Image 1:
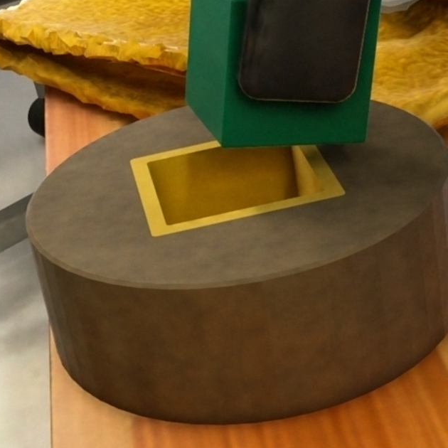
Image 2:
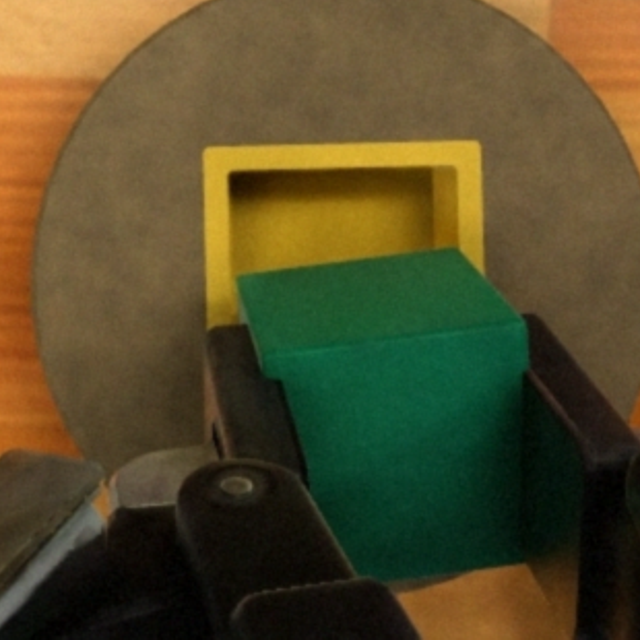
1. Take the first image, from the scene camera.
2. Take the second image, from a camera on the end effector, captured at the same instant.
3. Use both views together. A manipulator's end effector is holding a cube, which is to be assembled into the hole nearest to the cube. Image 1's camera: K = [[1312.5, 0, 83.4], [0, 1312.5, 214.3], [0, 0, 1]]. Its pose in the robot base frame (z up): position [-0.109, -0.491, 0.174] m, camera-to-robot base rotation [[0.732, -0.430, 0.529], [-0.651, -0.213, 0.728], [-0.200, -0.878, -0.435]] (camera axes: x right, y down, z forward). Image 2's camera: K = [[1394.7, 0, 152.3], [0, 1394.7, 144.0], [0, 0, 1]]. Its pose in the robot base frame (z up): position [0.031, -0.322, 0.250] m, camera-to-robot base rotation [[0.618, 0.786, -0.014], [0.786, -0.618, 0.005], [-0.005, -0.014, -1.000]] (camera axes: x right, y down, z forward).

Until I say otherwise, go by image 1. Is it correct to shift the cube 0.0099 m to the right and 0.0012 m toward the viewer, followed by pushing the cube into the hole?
No. That move goes the wrong way. Swing the cube's back end 13° to the left and 4° toward the viewer, pivoting on its leading end. Roll it 6° clockwise, as seen from its back end. Move the cube 0.0099 m to the left and 0.0012 m toward the viewer. Then slide it straight in.
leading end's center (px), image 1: (271, 122)
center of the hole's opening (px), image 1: (231, 175)
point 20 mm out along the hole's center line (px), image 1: (215, 86)
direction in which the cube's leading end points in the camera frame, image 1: [-0.02, 0.92, 0.39]
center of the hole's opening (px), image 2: (345, 282)
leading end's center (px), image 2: (356, 365)
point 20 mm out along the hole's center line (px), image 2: (366, 296)
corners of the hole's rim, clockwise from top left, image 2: (227, 170), (457, 164), (463, 395), (233, 400)
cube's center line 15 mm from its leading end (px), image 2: (379, 410)
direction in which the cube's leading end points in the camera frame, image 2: [-0.04, -0.21, 0.98]
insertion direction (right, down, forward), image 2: [0.00, 0.01, 1.00]
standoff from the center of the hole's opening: 0.0098 m
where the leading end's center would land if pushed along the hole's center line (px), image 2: (346, 354)
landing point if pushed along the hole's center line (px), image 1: (278, 165)
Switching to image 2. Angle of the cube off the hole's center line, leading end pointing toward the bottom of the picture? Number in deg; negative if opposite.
-13
